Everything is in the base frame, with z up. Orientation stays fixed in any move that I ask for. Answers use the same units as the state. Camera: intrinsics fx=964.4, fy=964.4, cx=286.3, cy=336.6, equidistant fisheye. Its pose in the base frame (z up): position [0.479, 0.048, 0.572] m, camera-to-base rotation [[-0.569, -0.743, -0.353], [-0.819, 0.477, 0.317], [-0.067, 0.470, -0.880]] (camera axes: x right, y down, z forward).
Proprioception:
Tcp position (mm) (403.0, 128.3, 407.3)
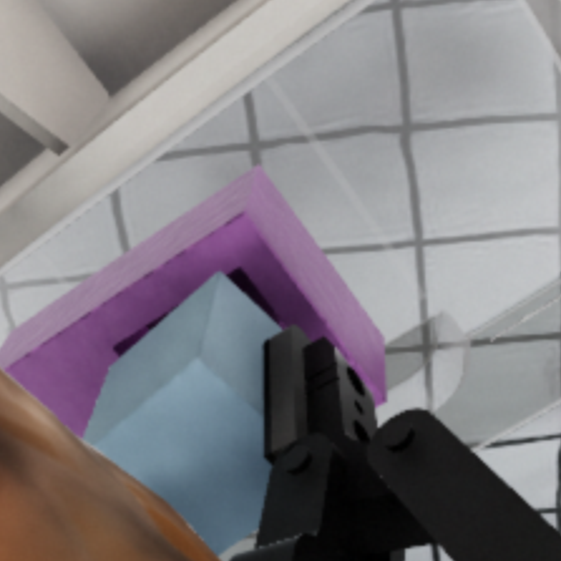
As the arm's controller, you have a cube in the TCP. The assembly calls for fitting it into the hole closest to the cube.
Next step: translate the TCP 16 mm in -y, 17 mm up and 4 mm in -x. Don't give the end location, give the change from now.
(-4.0, -16.0, 17.0)
